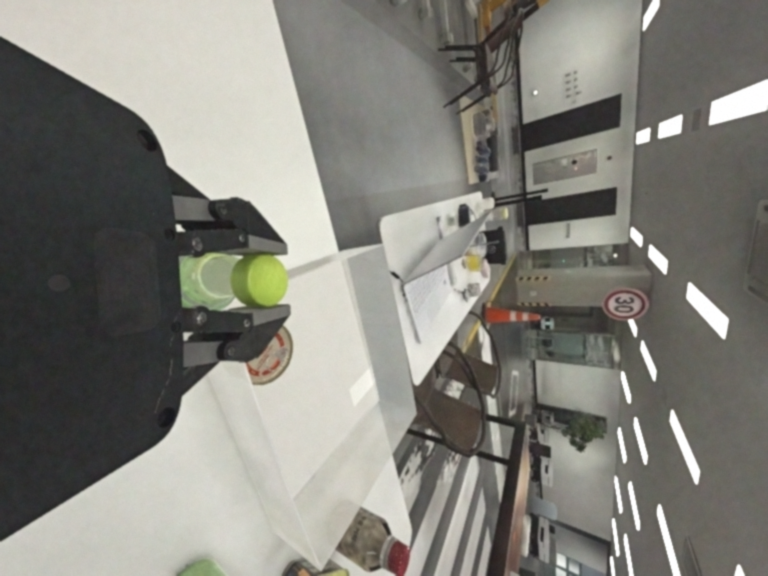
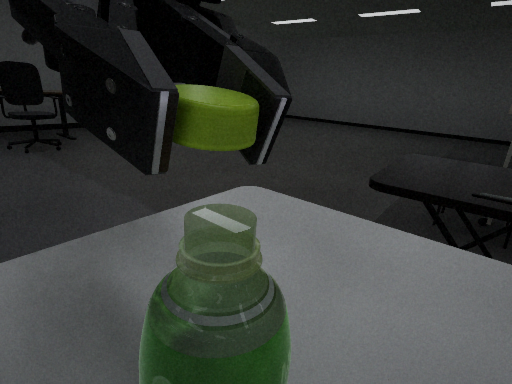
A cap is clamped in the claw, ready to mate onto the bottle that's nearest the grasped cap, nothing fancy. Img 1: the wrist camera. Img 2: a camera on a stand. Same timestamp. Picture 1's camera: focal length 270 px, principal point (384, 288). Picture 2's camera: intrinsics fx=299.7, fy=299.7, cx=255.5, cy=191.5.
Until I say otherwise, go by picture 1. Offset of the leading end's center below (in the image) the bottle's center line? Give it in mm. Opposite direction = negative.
+4.2

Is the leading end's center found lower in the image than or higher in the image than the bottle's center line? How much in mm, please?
4.2 mm lower

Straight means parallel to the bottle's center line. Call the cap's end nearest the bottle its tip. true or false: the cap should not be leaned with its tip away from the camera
false

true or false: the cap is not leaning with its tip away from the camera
true

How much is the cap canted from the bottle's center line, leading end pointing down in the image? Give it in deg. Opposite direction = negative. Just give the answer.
-1

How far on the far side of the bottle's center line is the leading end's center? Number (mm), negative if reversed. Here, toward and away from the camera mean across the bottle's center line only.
-2.1
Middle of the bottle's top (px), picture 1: (230, 275)
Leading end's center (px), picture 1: (254, 281)
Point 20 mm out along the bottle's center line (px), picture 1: (248, 274)
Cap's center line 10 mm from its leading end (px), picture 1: (267, 280)
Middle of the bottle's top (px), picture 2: (221, 217)
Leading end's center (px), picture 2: (208, 133)
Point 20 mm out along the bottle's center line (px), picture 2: (222, 162)
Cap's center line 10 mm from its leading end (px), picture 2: (211, 101)
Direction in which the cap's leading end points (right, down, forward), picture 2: [-0.15, 0.87, 0.46]
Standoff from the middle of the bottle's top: 29.3 mm
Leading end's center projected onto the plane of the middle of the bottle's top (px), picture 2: (207, 217)
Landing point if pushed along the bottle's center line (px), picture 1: (228, 282)
